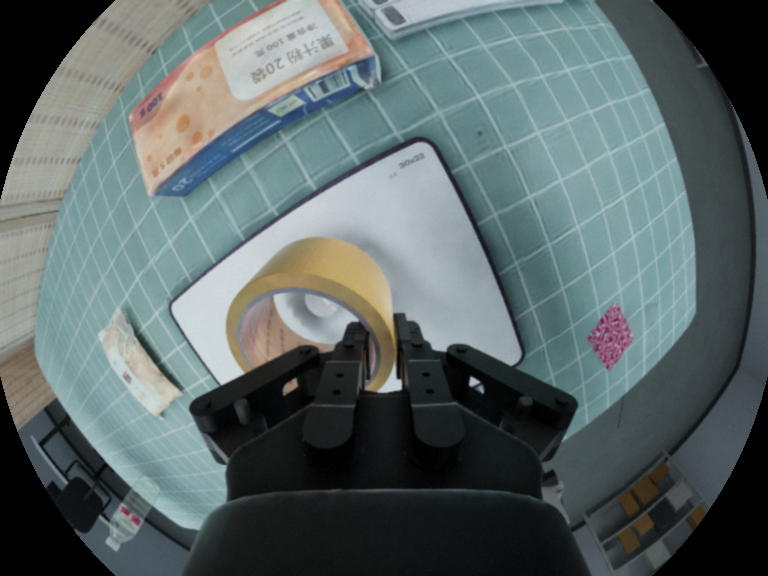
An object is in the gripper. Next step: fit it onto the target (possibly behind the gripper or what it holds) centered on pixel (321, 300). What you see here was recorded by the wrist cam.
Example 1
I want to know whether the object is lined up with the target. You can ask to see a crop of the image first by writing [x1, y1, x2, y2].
[230, 210, 450, 430]
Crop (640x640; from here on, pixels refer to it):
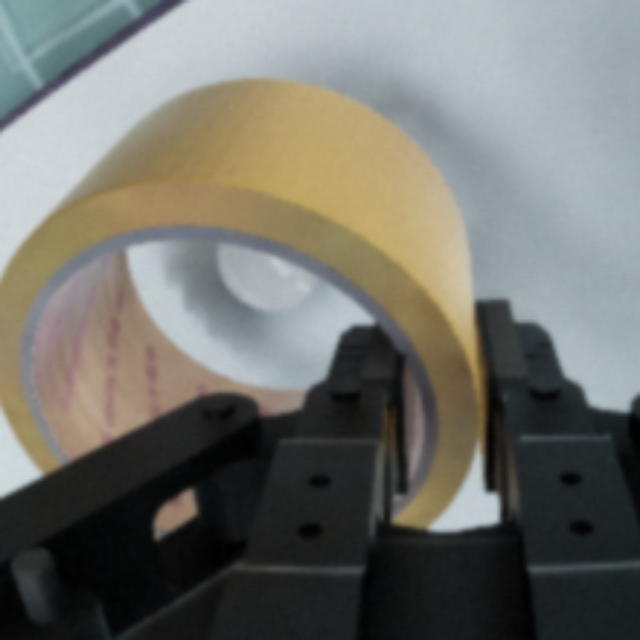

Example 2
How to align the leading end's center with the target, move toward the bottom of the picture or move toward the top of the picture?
Down

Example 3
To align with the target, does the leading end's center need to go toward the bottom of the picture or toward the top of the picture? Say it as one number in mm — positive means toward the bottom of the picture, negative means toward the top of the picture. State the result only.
5.3

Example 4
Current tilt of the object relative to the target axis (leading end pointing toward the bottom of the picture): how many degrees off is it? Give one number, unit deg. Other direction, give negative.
-11

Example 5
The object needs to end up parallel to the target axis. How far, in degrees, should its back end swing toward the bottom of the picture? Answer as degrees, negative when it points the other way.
-11

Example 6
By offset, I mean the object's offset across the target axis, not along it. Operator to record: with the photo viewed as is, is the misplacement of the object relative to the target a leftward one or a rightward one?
Rightward

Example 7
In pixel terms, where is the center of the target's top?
[266, 264]

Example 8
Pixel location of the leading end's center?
[272, 268]

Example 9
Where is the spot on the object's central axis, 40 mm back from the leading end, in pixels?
[237, 368]

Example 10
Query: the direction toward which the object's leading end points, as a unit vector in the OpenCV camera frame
[-0.01, -0.45, 0.89]

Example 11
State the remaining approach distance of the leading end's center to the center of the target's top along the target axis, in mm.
18.3 mm

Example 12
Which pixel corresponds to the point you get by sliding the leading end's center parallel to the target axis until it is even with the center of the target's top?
[287, 245]

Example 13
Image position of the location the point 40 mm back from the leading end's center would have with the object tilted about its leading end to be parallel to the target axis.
[230, 335]
